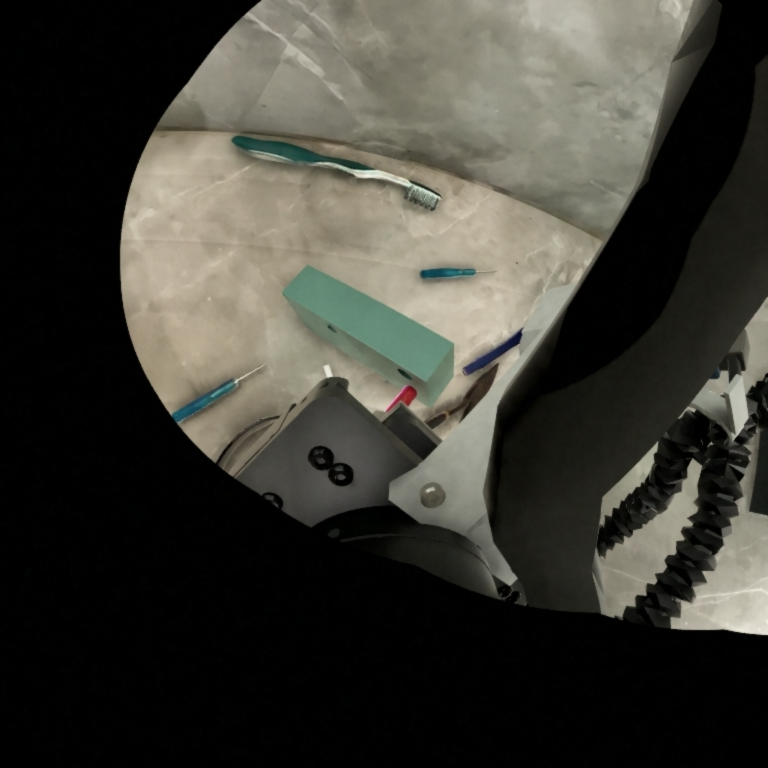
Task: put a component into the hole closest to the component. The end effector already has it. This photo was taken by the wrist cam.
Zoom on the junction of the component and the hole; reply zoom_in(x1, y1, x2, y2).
zoom_in(370, 340, 470, 440)
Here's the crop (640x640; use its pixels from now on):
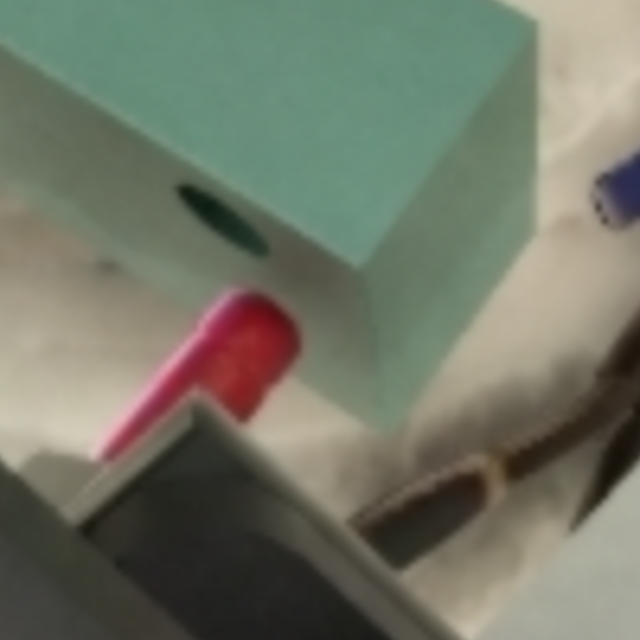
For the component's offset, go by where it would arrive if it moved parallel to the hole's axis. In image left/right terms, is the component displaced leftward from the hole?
No
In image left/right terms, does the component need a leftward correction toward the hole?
Yes
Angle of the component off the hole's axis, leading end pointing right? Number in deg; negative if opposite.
2
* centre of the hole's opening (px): [223, 220]
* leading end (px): [278, 305]
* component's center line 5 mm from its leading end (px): [241, 351]
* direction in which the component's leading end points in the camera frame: [0.63, -0.76, 0.12]
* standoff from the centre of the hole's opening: 2 mm
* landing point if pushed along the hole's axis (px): [295, 283]
